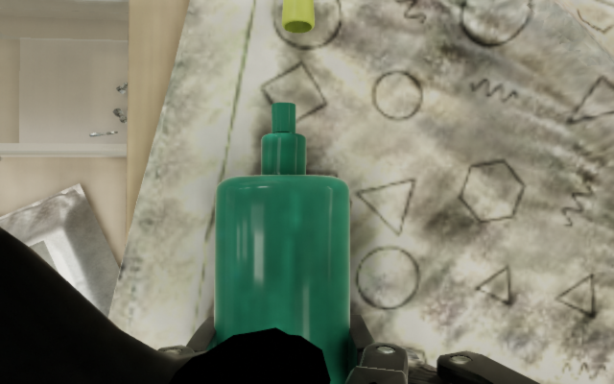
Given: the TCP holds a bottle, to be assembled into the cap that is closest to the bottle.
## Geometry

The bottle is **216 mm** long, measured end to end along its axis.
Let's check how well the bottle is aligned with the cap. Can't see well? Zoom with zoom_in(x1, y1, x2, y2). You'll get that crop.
zoom_in(160, 0, 350, 190)
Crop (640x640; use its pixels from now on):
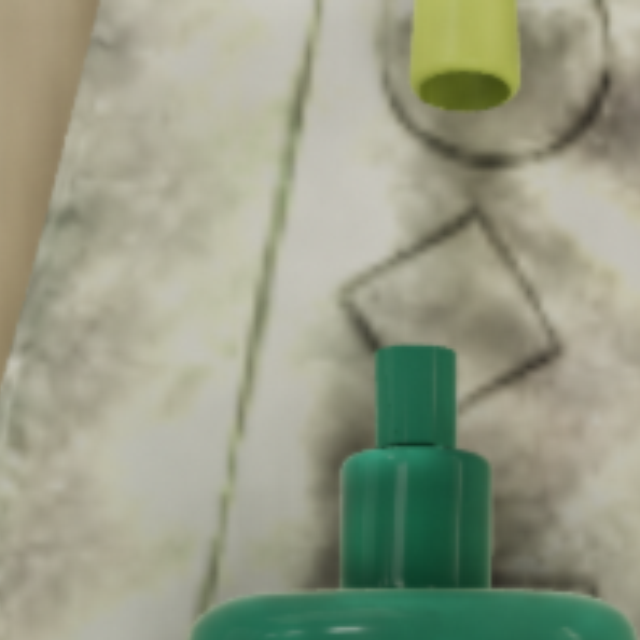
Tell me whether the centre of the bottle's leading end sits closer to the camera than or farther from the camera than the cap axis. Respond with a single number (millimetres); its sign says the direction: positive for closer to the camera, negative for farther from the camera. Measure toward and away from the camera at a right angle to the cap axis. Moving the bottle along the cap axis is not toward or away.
+2
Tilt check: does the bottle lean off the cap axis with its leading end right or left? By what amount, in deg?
0°
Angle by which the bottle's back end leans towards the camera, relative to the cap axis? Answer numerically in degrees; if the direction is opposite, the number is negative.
0
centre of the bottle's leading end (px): (416, 354)
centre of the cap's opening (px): (464, 91)
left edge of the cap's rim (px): (418, 90)
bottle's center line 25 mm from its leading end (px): (416, 593)
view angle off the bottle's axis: 76°
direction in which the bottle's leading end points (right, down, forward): [0.00, -1.00, 0.02]
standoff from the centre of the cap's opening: 29 mm
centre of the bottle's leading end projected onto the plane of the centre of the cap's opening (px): (417, 82)
